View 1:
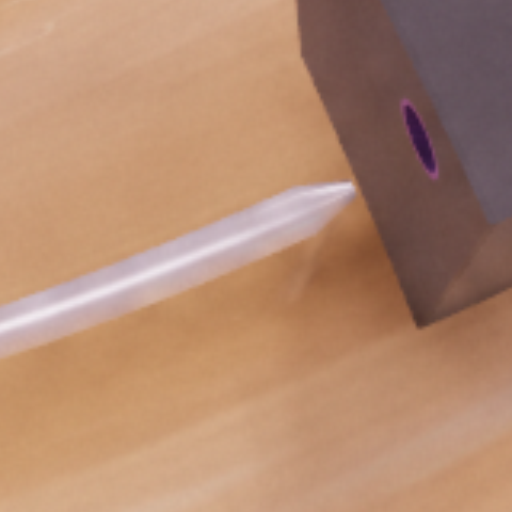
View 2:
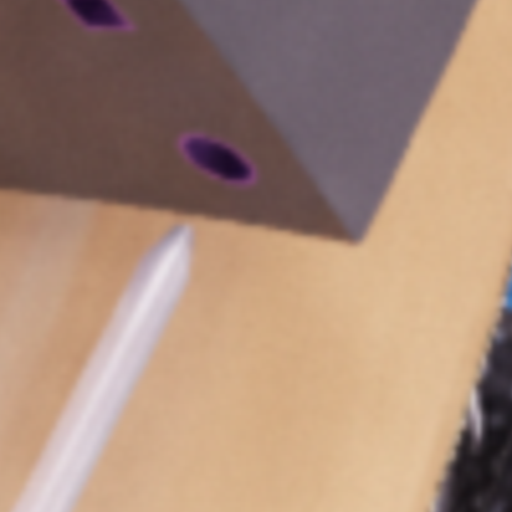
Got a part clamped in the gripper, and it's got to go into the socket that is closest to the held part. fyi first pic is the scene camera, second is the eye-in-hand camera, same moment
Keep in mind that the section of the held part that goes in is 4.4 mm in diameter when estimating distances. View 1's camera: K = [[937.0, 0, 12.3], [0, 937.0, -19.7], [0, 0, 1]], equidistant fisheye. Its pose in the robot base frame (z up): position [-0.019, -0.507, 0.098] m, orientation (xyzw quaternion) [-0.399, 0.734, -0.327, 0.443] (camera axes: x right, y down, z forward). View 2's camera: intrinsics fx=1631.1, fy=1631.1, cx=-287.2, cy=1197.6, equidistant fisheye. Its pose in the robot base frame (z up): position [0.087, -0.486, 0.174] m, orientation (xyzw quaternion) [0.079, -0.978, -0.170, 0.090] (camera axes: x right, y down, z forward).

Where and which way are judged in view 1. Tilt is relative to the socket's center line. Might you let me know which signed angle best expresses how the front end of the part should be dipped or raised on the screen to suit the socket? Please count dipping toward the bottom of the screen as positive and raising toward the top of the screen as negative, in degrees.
+2°

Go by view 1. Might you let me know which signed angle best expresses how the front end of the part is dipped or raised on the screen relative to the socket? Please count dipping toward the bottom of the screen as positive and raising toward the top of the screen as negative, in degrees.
-2°

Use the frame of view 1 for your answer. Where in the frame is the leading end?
(353, 188)

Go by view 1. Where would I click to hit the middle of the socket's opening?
(419, 138)

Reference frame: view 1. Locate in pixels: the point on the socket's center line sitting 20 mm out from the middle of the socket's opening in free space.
(199, 228)

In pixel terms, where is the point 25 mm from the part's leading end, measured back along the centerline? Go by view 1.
(79, 303)

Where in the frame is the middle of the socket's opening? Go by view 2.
(217, 160)

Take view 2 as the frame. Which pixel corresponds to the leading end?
(185, 227)

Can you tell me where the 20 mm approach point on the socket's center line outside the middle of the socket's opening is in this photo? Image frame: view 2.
(122, 343)

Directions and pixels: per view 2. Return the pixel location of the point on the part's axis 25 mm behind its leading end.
(63, 468)

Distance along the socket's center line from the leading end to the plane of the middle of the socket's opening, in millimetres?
6.7 mm

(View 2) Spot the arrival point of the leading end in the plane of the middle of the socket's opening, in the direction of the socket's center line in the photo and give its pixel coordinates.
(216, 168)

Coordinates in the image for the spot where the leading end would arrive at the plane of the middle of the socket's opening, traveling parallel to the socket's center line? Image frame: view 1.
(425, 157)
